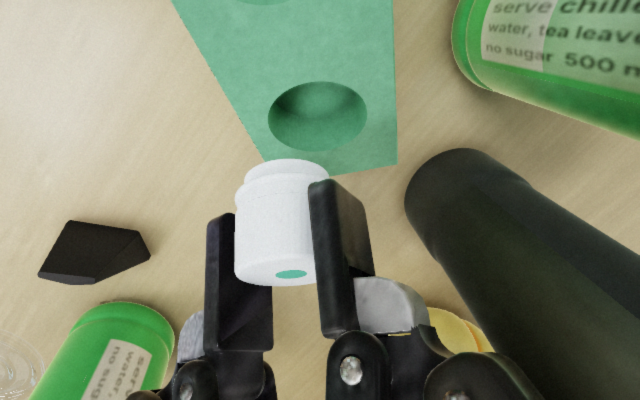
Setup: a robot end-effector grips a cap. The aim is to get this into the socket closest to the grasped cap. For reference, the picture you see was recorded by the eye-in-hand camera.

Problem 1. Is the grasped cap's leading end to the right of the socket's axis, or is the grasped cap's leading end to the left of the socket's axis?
Left
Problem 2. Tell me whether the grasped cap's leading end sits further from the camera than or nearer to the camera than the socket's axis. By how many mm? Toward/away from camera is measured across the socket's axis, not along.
0.6 mm nearer
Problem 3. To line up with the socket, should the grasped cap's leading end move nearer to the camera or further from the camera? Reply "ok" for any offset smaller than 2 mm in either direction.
ok
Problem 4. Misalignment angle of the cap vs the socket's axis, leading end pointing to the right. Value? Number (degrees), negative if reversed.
0
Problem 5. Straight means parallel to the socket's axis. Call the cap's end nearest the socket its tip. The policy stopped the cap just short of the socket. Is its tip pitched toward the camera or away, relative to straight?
Its tip is pitched toward the camera.
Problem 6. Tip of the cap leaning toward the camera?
Yes
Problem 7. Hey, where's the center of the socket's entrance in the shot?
(317, 120)
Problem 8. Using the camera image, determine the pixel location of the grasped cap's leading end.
(287, 181)
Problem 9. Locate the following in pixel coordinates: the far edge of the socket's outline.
(318, 151)
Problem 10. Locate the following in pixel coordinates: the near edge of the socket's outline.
(317, 81)
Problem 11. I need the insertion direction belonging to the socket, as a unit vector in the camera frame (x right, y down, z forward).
[-0.08, -0.86, 0.50]
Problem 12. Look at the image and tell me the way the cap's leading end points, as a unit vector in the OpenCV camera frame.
[-0.08, -0.90, 0.44]
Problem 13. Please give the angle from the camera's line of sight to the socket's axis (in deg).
47
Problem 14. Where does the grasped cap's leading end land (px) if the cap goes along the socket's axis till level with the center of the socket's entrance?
(285, 121)
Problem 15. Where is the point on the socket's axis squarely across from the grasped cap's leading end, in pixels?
(323, 179)
